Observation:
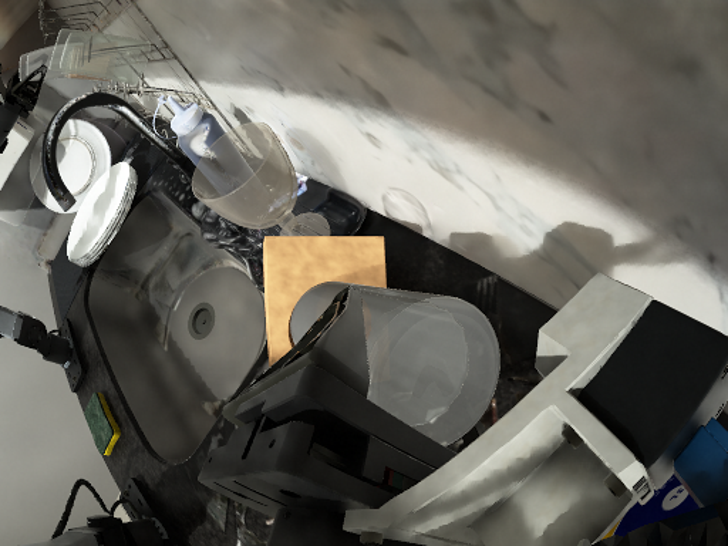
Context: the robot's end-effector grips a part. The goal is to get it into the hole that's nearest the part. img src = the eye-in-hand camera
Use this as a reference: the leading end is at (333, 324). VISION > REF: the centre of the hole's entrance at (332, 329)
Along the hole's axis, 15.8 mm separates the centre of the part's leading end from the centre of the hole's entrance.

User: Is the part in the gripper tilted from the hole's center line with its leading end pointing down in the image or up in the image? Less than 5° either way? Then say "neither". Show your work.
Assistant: Leading end at (333, 324)
50 mm back along its center line: (355, 336)
If it were straight, that would be at (353, 332)
The difference has a component of 4.6 px down in the image
At about 1.61 px/mm, that's 4.6 / 1.61 = 2.9 mm
Its back end leans asin(2.9 / 50) = 3° that way, so its leading end points up in the image
So: neither
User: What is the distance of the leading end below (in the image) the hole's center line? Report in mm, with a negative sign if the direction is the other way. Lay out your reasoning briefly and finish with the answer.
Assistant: Leading end at (333, 324), hole at (332, 329)
Gap along the axis ≈ 15.8 mm
Pushed straight in, it lands at (328, 322)
Its miss has a component of 7.0 px up in the image
Scale that way ≈ 1.23 px/mm
Offset = 7.0 / 1.23 = 5.7 mm
So: -5.7
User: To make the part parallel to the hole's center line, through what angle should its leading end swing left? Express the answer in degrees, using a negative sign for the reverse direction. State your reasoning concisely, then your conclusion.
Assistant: Leading end at (333, 324)
50 mm back along its center line: (355, 336)
If it were straight, that would be at (353, 332)
The difference has a component of 2.5 px right
At about 1.55 px/mm, that's 2.5 / 1.55 = 1.6 mm
Its back end leans asin(1.6 / 50) = 2° that way, so its leading end points left
So: -2
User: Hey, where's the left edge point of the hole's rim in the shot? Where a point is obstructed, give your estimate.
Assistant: (288, 330)
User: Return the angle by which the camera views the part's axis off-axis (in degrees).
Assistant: 18°
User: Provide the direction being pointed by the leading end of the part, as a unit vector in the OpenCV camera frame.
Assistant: [-0.37, 0.00, 0.93]
